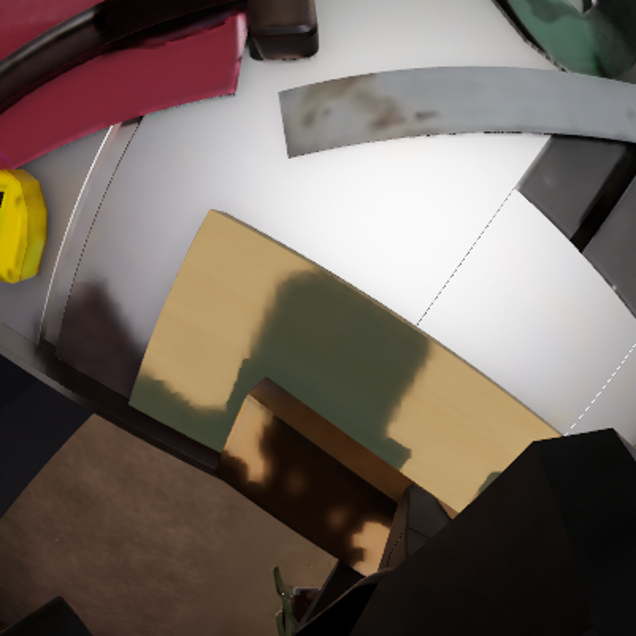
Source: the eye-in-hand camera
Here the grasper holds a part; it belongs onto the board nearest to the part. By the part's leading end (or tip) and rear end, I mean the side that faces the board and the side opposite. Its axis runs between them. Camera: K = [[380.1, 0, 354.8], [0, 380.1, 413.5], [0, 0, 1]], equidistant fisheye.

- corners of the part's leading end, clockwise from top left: (267, 374), (468, 510), (405, 564), (232, 450)
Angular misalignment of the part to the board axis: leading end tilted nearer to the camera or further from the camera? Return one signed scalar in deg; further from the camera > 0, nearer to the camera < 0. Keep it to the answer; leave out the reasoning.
+6
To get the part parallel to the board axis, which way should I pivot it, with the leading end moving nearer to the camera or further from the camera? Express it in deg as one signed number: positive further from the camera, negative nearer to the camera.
-6
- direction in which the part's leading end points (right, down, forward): [0.28, -0.42, 0.86]
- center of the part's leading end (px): (342, 481)
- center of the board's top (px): (395, 440)
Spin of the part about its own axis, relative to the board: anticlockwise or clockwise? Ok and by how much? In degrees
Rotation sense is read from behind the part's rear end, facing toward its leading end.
anticlockwise, 2°
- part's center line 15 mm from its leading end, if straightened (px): (343, 506)
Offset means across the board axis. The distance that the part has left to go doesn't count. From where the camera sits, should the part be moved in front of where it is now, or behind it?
behind
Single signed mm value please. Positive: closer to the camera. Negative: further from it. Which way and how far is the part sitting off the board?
7.9
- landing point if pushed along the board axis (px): (339, 436)
